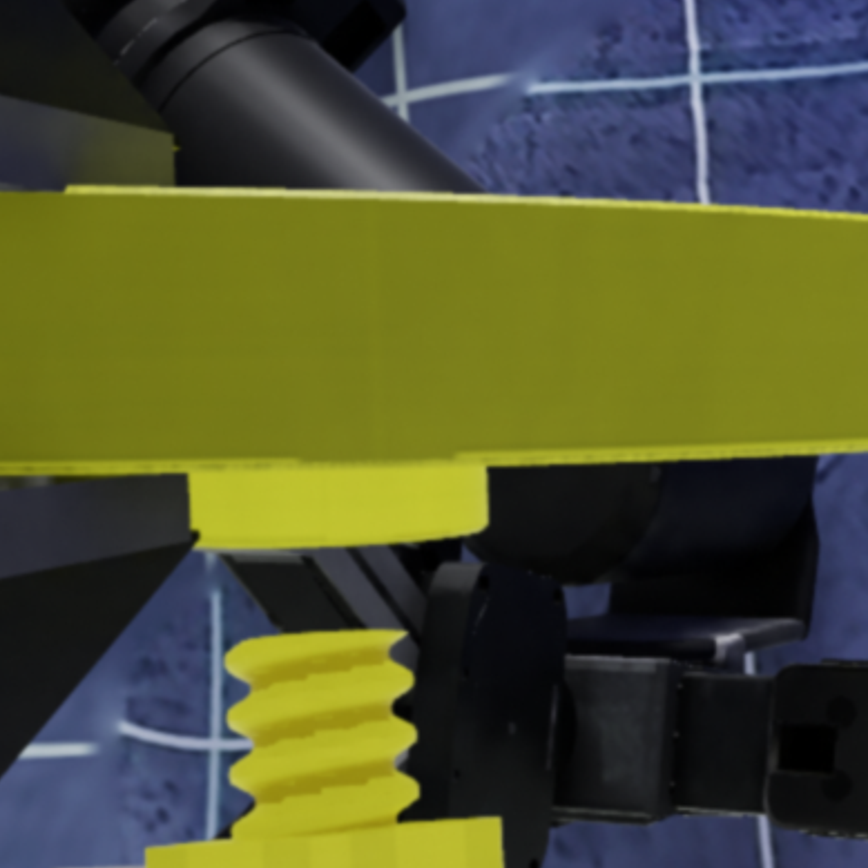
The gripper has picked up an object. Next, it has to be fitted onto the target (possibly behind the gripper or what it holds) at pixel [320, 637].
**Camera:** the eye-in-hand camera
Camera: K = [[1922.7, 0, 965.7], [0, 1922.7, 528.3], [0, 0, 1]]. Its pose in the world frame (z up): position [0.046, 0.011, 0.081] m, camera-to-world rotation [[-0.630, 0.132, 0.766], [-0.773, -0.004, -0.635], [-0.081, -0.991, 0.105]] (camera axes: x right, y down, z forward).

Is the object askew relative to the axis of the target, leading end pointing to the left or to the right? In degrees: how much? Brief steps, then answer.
Leading end at (316, 532)
30 mm back along its center line: (308, 288)
If it were straight, that would be at (305, 295)
The difference has a component of 2.9 px to the right
At about 8.53 px/mm, that's 2.9 / 8.53 = 0.3 mm
Its top leans asin(0.3 / 30) = 1° that way, so its leading end points to the left
So: left, 1°
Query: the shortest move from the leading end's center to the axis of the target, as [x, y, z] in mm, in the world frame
[0.2, 0.1, 0.0]
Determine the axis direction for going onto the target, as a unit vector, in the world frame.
[0.00, 0.00, -1.00]
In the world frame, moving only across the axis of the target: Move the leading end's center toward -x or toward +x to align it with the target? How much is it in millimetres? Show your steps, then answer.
Move to the right ≈ -0.1 mm, along [-0.36, -0.93, 0.00]
Move away from the viewer ≈ 0.1 mm, along [0.93, -0.36, 0.00]
x: -0.1 × -0.36 + 0.1 × 0.93 = 0.1 mm
So: +x, 0.1 mm
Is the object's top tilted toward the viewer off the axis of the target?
yes
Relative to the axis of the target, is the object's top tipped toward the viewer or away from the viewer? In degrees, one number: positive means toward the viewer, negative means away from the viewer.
12
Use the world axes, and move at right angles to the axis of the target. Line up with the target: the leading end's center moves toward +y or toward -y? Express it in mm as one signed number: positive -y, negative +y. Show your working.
Move to the right ≈ -0.1 mm, along [-0.36, -0.93, 0.00]
Move away from the viewer ≈ 0.1 mm, along [0.93, -0.36, 0.00]
y: -0.1 × -0.93 + 0.1 × -0.36 = 0.1 mm
So: -0.1
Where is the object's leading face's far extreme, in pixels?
(316, 519)
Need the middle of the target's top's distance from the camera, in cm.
25.0 cm
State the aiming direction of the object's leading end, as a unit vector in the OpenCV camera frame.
[0.00, 1.00, 0.09]
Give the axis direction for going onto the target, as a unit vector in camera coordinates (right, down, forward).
[0.08, 0.99, -0.10]
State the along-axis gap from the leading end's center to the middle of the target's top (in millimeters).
13.1 mm
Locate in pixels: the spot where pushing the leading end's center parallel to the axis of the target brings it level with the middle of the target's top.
(321, 637)
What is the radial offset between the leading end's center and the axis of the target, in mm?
0.2 mm
